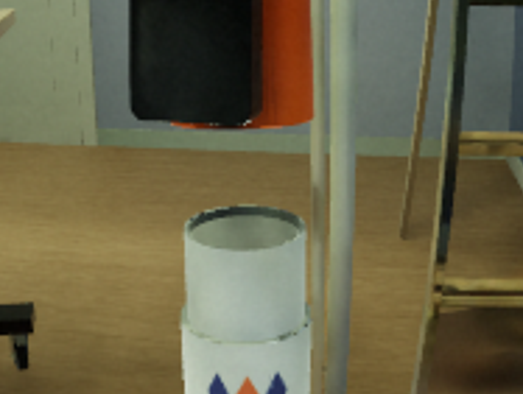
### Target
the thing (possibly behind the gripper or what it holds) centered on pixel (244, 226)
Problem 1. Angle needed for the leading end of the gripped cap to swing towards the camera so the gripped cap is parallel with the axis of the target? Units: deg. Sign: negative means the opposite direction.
-6
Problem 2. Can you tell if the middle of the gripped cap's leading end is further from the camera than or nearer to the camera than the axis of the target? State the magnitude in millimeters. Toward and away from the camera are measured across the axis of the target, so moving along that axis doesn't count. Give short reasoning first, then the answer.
Leading end at [241, 119], target at [244, 226]
Gap along the axis ≈ 21.5 mm
Pushed straight on, it lands at [243, 226]
Its miss has a component of 0.3 px nearer to the camera
Scale that way ≈ 1.89 px/mm
Offset = 0.3 / 1.89 = 0.2 mm
Answer: Nearer, 0.2 mm
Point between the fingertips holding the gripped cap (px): [227, 111]
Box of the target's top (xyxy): [185, 205, 305, 250]
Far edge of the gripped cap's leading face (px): [241, 110]
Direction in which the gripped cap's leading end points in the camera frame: [0.03, 0.99, 0.12]
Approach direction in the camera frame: [0.03, 0.97, 0.23]
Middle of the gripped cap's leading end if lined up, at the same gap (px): [242, 119]
